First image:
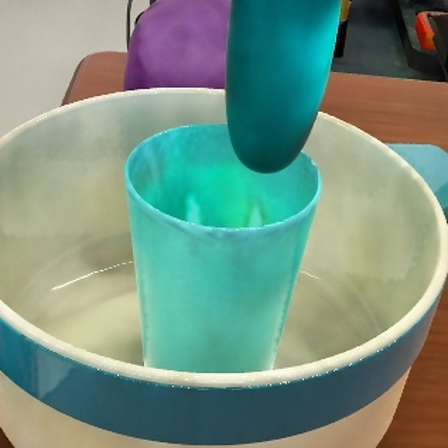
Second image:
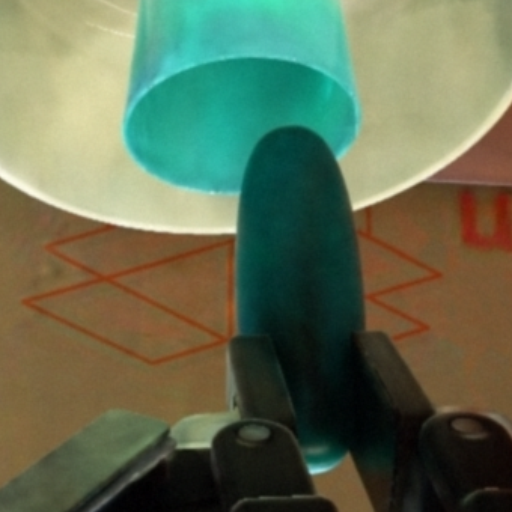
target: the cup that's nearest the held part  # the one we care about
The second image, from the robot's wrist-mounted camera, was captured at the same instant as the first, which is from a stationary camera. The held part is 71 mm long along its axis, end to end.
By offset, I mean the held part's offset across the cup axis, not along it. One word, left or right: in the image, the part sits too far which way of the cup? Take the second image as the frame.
right

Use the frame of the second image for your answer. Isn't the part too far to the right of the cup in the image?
Yes

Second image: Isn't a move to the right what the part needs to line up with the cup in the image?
No
